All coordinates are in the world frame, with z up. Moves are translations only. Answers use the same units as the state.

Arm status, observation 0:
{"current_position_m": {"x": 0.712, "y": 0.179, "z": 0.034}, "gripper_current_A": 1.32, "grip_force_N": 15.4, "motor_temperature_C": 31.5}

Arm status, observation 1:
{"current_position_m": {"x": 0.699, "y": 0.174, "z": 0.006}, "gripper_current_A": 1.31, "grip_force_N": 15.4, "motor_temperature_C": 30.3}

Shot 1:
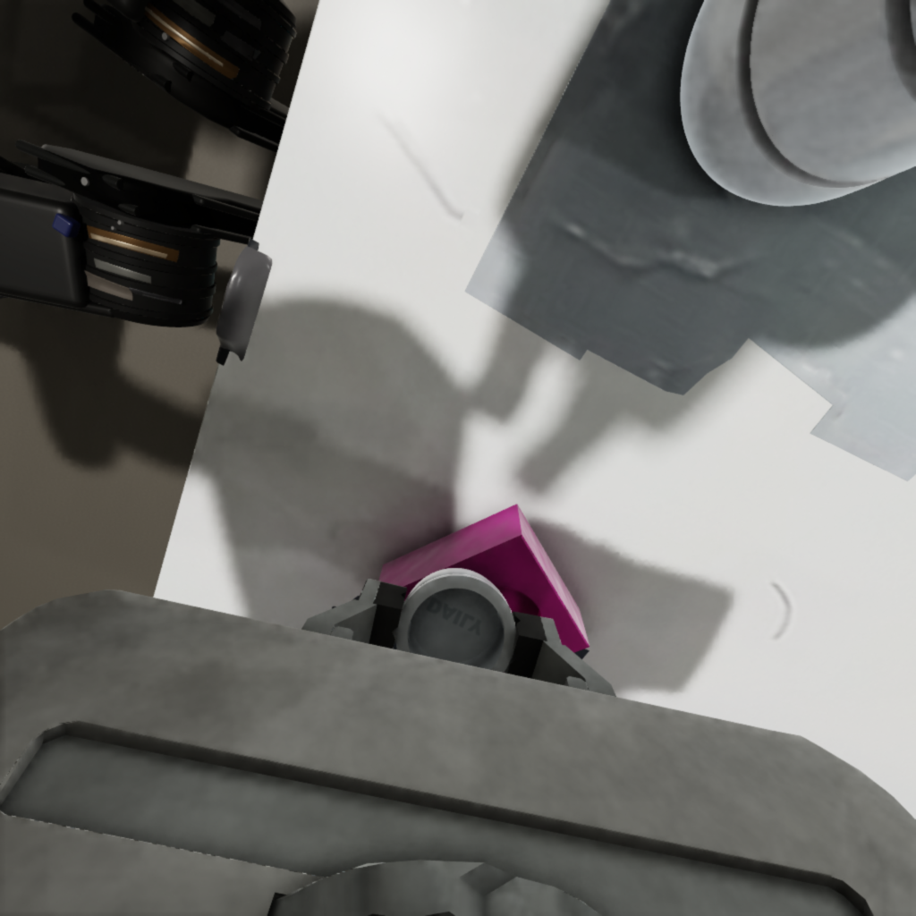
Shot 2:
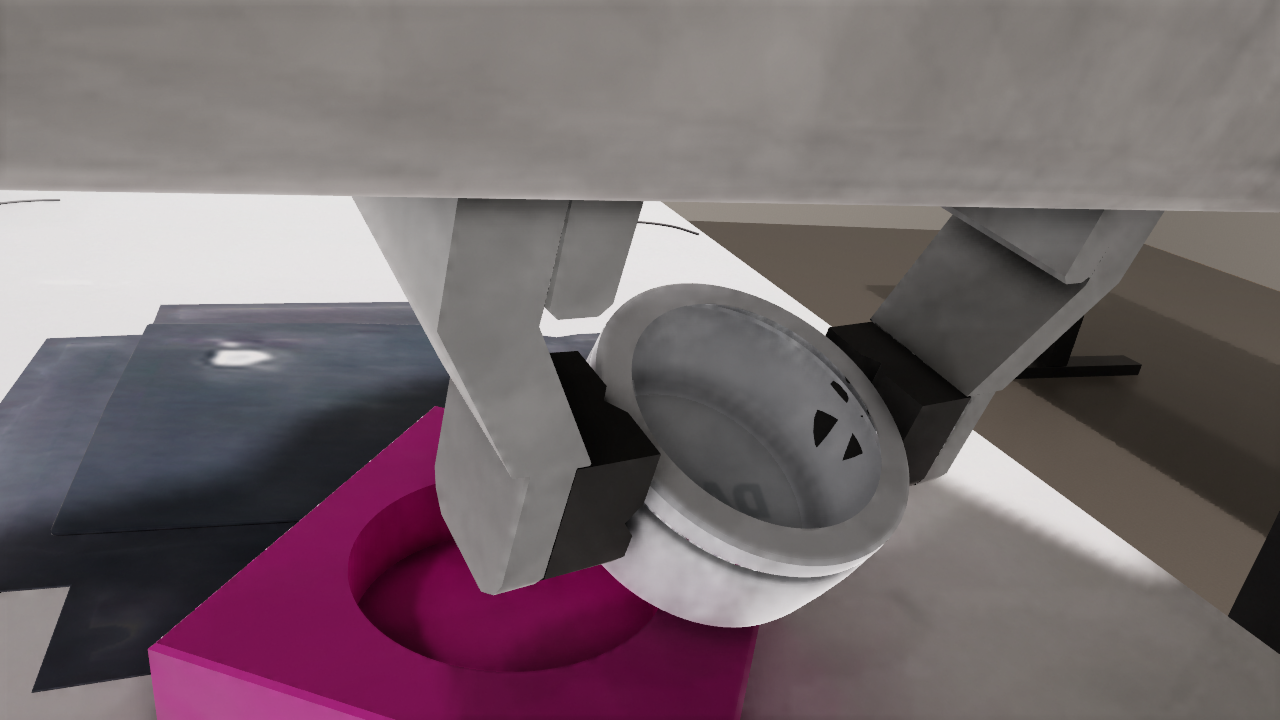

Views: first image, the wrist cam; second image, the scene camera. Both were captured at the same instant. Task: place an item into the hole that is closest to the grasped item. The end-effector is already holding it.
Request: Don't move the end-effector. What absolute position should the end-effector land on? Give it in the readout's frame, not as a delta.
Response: {"x": 0.699, "y": 0.174, "z": 0.006}

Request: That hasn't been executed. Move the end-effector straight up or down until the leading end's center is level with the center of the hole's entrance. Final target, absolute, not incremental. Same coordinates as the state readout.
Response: {"x": 0.699, "y": 0.174, "z": -0.008}
